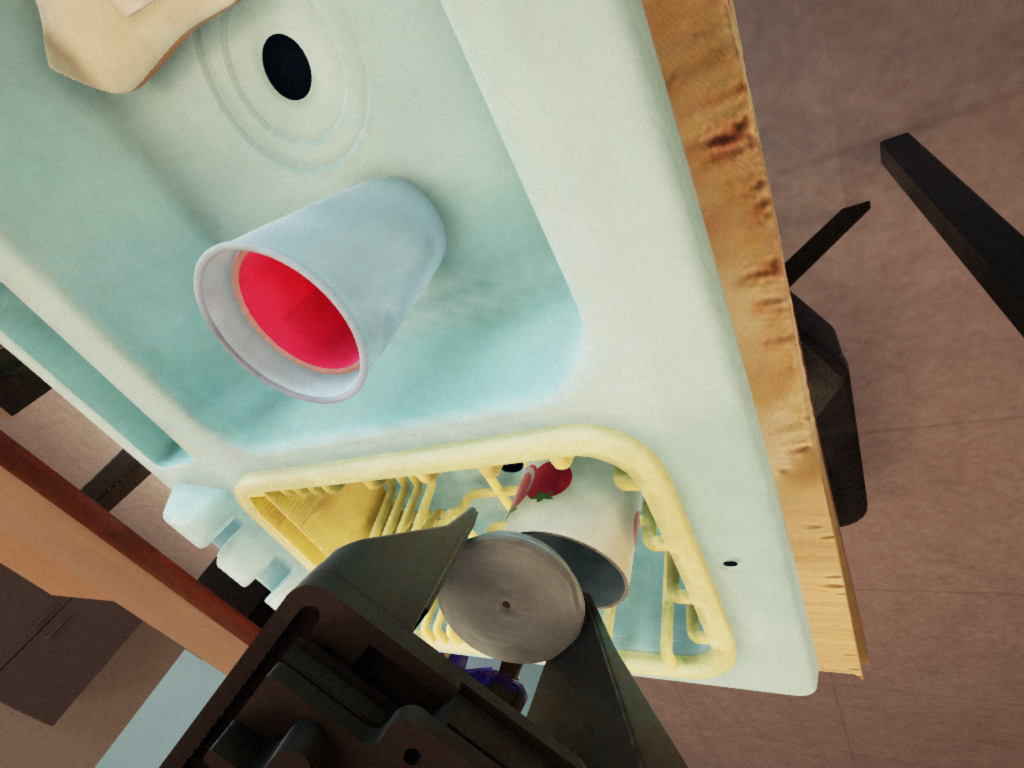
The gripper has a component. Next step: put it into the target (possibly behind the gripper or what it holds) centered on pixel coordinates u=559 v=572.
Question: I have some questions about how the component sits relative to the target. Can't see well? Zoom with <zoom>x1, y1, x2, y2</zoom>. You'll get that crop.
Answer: <zoom>360, 378, 750, 768</zoom>
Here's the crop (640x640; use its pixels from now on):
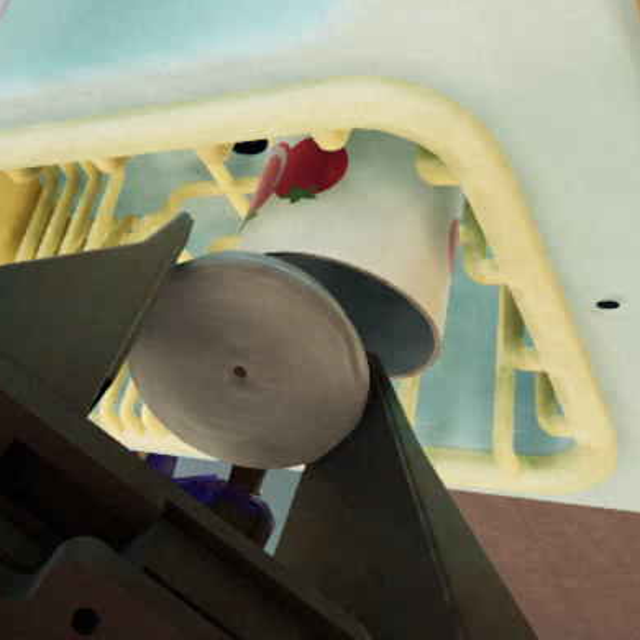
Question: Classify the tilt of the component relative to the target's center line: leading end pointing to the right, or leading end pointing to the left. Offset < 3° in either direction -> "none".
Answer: none
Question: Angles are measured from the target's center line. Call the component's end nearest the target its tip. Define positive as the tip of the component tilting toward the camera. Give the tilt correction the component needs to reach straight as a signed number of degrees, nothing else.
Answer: 23
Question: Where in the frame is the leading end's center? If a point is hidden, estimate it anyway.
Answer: (250, 343)
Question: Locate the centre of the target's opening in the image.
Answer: (327, 318)
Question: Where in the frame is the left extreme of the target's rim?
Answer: (227, 284)
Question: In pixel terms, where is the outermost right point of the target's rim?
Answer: (432, 354)
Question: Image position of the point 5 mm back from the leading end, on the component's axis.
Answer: (244, 362)
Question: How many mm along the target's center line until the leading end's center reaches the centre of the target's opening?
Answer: 10.5 mm
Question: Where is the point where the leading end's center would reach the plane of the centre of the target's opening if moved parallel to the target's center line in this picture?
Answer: (265, 295)
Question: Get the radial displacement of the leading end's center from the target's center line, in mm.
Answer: 13.1
